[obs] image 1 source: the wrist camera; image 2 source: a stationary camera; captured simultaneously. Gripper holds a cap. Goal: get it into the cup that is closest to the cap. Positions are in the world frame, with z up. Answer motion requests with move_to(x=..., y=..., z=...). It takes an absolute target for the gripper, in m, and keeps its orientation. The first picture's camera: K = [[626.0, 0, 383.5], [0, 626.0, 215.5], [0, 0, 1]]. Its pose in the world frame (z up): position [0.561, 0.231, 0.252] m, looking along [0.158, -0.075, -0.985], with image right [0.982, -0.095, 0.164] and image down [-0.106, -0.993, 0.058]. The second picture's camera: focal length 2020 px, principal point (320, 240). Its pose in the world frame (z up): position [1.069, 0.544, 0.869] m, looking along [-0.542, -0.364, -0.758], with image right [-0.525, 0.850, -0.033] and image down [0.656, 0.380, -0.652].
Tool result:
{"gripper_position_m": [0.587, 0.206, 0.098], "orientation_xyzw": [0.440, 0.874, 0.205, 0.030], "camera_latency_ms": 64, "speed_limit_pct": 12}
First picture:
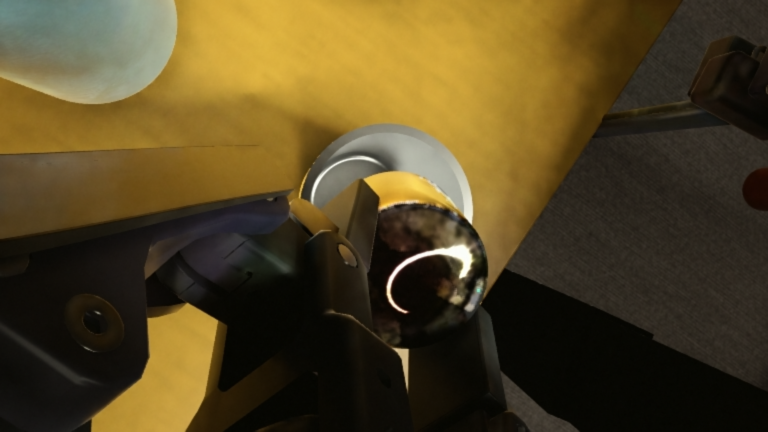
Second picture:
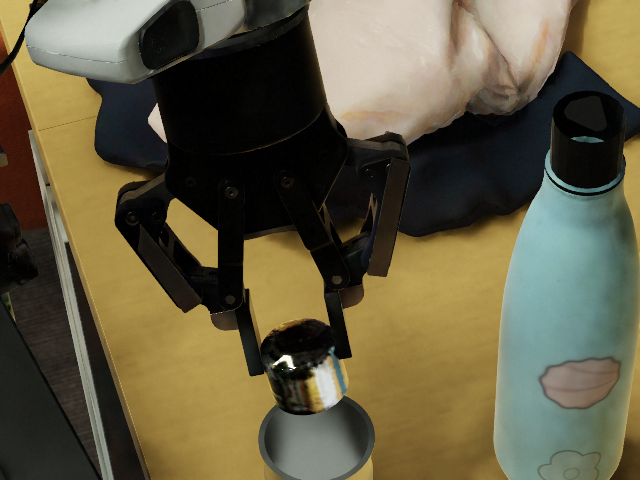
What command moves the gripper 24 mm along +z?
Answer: move_to(x=0.587, y=0.206, z=0.122)
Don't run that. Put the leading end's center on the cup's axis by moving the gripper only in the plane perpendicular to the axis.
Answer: move_to(x=0.591, y=0.211, z=0.098)
